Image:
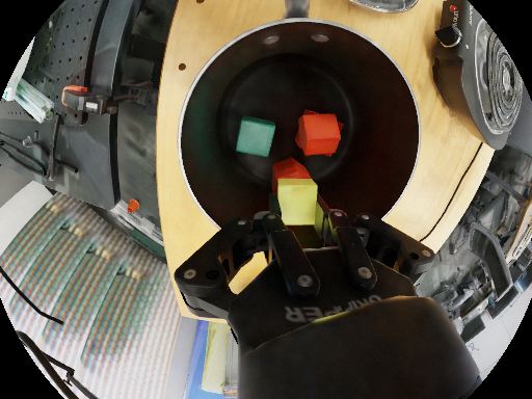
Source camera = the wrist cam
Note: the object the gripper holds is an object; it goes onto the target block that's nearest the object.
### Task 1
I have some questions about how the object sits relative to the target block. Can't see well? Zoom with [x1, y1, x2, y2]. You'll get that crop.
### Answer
[240, 130, 350, 240]
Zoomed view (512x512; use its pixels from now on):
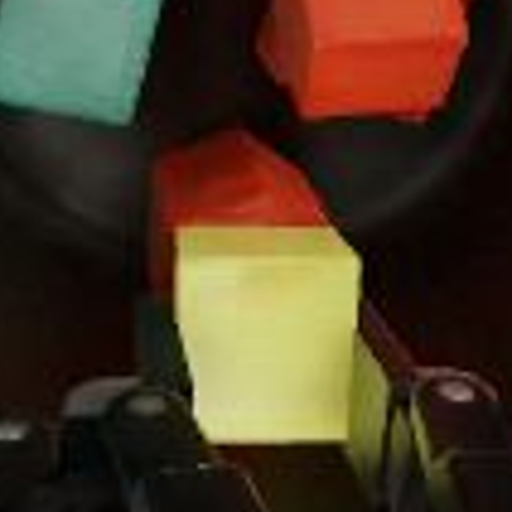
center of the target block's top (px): (249, 285)
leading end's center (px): (253, 307)
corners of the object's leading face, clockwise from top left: (175, 224), (333, 225), (326, 386), (175, 386)
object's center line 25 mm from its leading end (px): (265, 348)
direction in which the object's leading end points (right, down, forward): [0.06, -0.29, 0.96]
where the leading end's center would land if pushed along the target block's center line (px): (243, 275)
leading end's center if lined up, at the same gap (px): (259, 318)

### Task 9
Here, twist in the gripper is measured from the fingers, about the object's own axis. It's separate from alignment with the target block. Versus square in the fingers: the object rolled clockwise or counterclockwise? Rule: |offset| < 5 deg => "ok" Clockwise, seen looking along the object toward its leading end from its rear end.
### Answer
ok

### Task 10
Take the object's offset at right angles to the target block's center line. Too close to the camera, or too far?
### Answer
Too close.

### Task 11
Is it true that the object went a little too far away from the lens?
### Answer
No

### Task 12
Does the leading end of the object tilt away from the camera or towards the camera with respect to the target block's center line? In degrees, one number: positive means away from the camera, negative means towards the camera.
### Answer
16

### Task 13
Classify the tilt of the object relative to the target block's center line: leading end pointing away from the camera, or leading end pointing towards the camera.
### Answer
away
